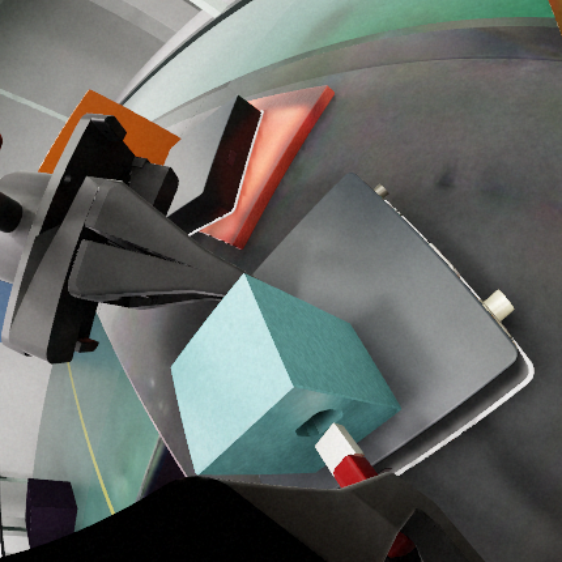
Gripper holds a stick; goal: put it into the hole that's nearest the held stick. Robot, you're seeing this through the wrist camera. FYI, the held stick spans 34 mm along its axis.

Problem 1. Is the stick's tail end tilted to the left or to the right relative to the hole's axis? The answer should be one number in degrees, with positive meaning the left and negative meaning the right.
-7
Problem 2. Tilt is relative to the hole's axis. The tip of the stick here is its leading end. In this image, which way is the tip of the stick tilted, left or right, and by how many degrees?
Left, 7 degrees
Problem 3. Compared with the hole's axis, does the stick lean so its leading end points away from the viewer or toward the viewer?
Away
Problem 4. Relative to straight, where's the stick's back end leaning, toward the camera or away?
It's leaning toward the camera.
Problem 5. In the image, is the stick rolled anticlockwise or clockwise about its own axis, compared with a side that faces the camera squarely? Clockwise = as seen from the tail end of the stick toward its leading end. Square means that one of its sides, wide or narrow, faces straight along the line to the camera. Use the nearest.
Anticlockwise
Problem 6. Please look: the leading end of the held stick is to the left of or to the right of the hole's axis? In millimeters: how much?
0.8 mm right
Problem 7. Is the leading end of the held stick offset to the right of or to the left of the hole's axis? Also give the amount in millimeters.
0.8 mm right
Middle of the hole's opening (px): (319, 423)
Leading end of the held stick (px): (328, 435)
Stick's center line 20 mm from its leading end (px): (371, 497)
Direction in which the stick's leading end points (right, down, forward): [-0.43, -0.53, 0.73]
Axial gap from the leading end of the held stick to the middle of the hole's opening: 4.2 mm
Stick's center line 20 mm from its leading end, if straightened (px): (364, 509)
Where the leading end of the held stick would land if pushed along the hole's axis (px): (322, 421)
